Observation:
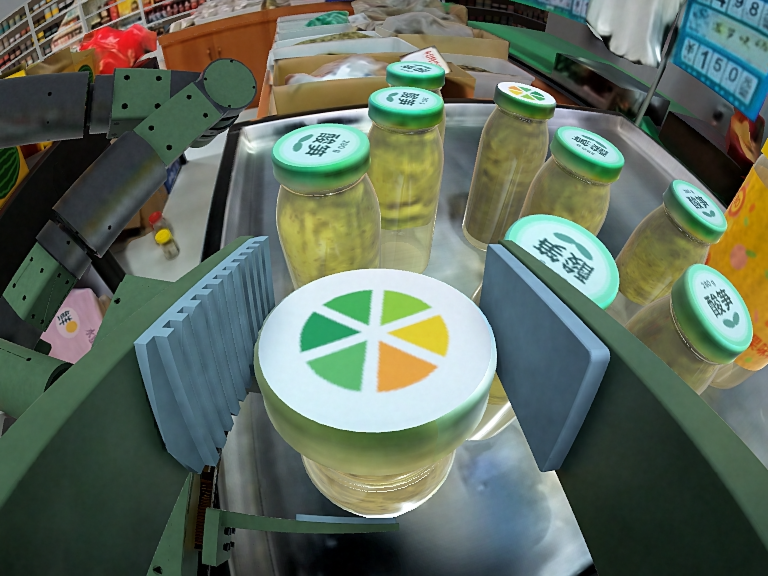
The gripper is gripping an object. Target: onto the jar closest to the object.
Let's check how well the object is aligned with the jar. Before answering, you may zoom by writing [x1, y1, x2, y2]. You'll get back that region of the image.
[190, 200, 550, 560]
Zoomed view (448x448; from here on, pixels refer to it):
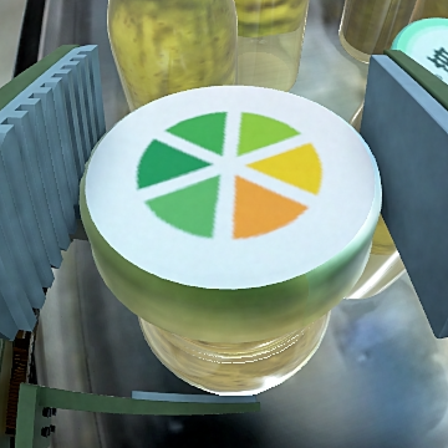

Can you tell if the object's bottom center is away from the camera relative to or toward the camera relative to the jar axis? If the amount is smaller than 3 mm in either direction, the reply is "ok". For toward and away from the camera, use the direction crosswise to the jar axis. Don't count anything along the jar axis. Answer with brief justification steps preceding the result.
Bottom at [231, 214], jar at [231, 247]
Gap along the axis ≈ 15.7 mm
Pushed straight on, it lands at [232, 244]
Its miss has a component of 3.7 px away from the camera
Scale that way ≈ 4.27 px/mm
Offset = 3.7 / 4.27 = 0.9 mm
Final answer: ok

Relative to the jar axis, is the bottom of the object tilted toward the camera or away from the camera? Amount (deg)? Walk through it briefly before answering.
If it were straight, the object would be seen about 24° from end-on
It's seen about 41° from end-on
Its top leans 41 - 24 = 17° away from the camera, so its bottom points toward the camera
Final answer: Toward, 17°

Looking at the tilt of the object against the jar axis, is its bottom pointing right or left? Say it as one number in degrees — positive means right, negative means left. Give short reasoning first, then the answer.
Bottom at [231, 214]
10 mm back along its center line: [229, 175]
If it were straight, that would be at [230, 189]
The difference has a component of 0.1 px left
At about 5.99 px/mm, that's 0.1 / 5.99 = 0.0 mm
Its top leans asin(0.0 / 10) = 0° that way
Final answer: 0

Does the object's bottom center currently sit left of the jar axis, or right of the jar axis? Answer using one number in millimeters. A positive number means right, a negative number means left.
0.0

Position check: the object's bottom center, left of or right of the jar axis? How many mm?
0.0 mm
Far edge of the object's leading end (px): [228, 128]
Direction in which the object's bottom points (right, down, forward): [0.00, 0.82, 0.58]
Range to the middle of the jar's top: 9.5 cm
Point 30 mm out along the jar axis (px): [229, 181]
